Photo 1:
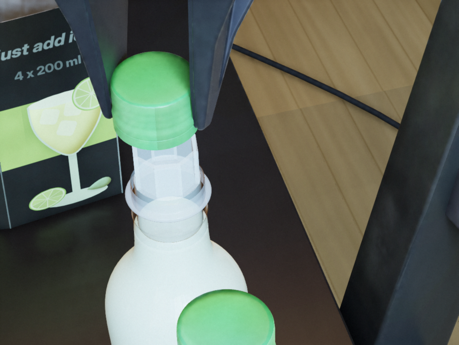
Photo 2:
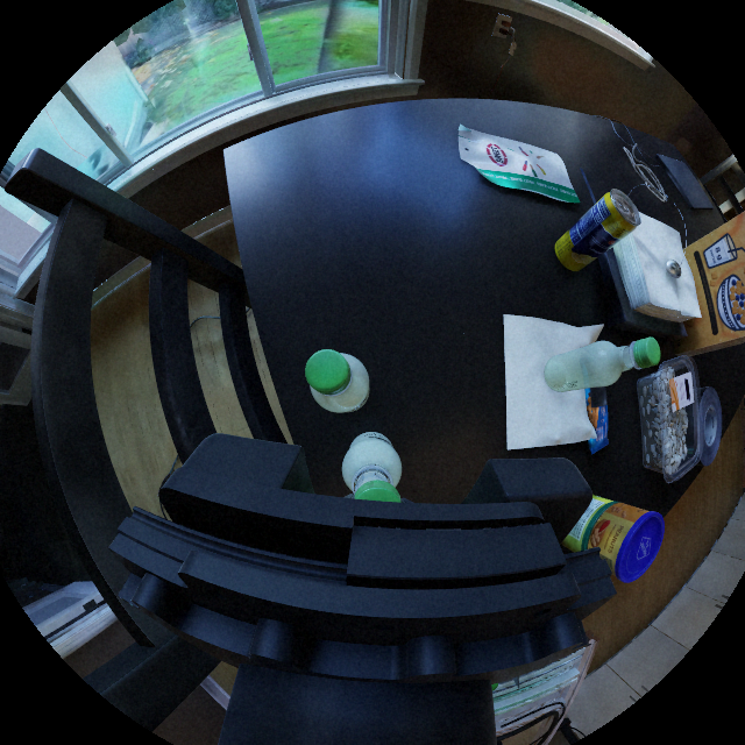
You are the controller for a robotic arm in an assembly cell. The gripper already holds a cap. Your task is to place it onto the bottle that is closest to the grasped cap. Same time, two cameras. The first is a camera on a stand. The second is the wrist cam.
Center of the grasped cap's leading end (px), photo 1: (156, 120)
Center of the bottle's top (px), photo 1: (164, 145)
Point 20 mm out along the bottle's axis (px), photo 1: (160, 93)
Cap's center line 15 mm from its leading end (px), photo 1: (153, 81)
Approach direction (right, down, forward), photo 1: [0.03, 0.74, 0.68]
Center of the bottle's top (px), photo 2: (372, 493)
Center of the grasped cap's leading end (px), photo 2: (377, 502)
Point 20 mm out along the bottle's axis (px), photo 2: (373, 504)
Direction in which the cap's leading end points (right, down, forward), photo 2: [0.01, 0.18, 0.98]
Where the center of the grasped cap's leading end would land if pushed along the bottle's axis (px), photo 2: (376, 498)
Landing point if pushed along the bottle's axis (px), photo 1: (158, 138)
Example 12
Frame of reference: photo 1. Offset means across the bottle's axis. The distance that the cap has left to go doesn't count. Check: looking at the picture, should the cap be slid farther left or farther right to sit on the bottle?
Farther right
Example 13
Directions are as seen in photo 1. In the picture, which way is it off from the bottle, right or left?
left
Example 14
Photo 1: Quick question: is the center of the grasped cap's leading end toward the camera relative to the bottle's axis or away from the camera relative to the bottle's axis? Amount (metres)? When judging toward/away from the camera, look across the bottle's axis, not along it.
Away, 0.004 m
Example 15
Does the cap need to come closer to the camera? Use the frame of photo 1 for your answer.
Yes.
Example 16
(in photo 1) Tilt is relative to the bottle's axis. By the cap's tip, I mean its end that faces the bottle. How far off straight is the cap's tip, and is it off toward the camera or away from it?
3°, away from the camera
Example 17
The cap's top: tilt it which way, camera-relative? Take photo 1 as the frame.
Away from the camera.
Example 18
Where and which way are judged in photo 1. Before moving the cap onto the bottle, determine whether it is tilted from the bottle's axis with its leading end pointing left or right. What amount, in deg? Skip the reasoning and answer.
0°
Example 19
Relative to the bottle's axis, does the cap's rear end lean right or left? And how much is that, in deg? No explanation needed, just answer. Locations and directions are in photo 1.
0°
